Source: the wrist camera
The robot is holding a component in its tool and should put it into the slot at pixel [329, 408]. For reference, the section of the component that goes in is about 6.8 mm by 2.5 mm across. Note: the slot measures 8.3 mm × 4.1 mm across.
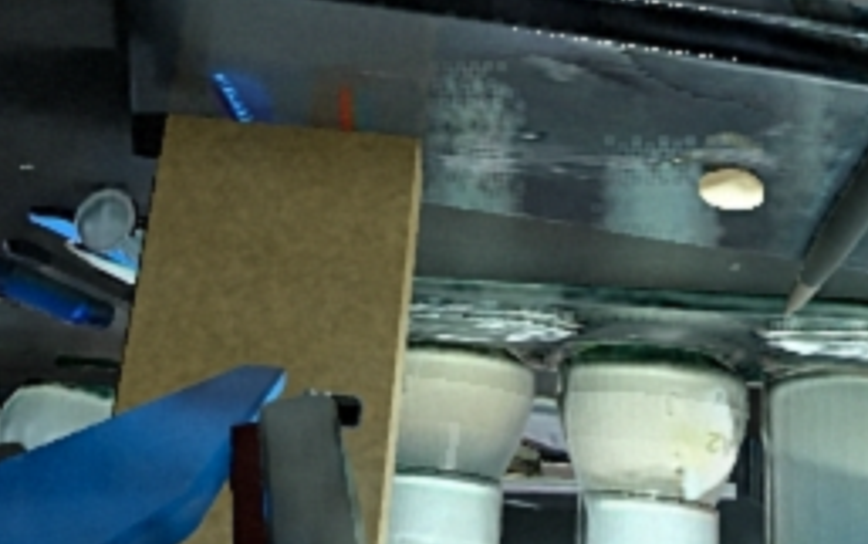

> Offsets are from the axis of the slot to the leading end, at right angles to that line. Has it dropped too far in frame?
No
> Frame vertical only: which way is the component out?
Toward the top
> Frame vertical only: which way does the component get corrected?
Toward the bottom
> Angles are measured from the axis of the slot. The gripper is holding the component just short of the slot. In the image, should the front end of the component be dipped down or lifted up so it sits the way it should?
down
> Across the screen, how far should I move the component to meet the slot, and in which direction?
7.8 mm to the right
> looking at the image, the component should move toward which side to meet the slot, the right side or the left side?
the right side
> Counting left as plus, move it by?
-7.8 mm
